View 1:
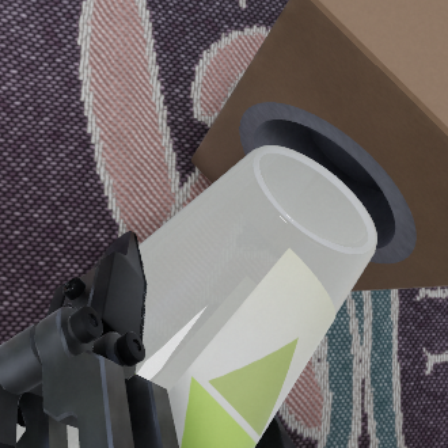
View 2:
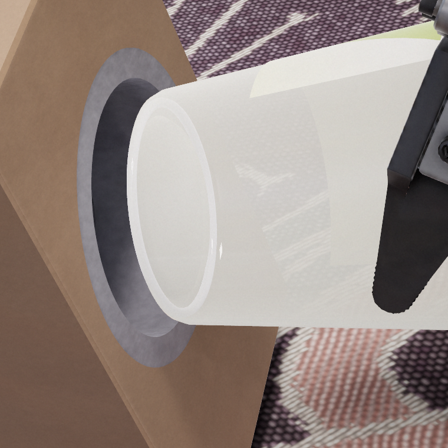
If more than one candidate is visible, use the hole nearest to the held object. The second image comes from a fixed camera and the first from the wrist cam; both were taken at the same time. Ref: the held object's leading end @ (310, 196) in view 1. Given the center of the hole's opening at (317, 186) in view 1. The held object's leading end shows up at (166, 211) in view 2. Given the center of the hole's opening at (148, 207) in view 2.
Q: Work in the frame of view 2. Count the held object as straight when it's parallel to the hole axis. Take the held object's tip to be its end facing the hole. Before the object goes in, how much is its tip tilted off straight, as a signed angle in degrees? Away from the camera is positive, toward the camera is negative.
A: -2°
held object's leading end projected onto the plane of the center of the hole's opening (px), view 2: (153, 213)
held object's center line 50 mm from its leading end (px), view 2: (373, 184)
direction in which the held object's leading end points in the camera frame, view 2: [-0.90, 0.12, 0.41]
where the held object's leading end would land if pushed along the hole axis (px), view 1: (316, 190)
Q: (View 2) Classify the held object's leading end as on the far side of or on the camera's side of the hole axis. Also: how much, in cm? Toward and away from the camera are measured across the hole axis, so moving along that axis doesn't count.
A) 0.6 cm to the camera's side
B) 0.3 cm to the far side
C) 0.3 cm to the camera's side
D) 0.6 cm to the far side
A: B
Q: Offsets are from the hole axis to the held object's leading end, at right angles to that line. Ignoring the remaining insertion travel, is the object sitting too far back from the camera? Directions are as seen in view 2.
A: Yes.
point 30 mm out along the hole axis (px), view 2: (268, 196)
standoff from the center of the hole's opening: 0.3 cm
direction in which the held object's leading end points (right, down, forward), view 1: [0.66, -0.69, 0.31]
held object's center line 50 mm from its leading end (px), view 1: (222, 301)
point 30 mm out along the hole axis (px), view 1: (263, 244)
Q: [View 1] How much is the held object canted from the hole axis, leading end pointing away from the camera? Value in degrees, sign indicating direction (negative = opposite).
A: -1
